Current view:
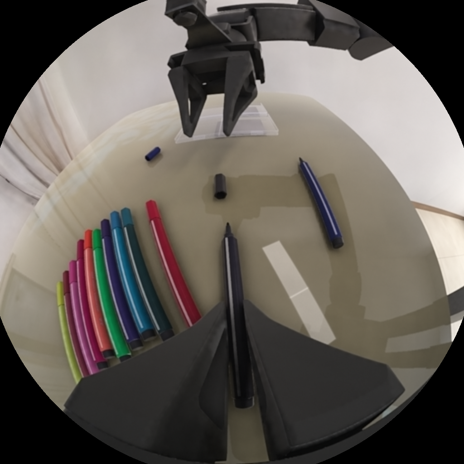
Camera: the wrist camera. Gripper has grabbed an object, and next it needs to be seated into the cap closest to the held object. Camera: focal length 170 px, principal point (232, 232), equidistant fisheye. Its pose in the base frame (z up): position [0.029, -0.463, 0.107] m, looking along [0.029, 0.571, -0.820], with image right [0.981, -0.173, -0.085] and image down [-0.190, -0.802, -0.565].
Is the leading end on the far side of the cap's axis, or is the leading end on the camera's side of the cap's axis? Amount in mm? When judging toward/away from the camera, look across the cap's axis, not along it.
camera's side, 0.5 mm
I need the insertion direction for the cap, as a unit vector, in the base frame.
[0.09, 1.00, 0.00]
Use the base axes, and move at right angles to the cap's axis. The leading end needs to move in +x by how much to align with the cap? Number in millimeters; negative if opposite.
-4.2
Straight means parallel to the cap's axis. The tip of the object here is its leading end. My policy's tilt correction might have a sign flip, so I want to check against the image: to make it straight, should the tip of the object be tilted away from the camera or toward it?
The tip should be tilted toward the camera.
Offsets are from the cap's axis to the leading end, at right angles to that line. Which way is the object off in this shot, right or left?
It's off to the right.
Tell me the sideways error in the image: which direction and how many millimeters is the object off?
Right, 4.2 mm
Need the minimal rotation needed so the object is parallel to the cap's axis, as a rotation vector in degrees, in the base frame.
[6, -1, 0]
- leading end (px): (227, 222)
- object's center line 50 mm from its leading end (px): (232, 283)
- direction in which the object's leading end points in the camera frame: [-0.08, -0.75, 0.66]
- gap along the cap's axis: 31.0 mm
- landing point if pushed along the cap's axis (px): (225, 194)
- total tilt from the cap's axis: 6 degrees
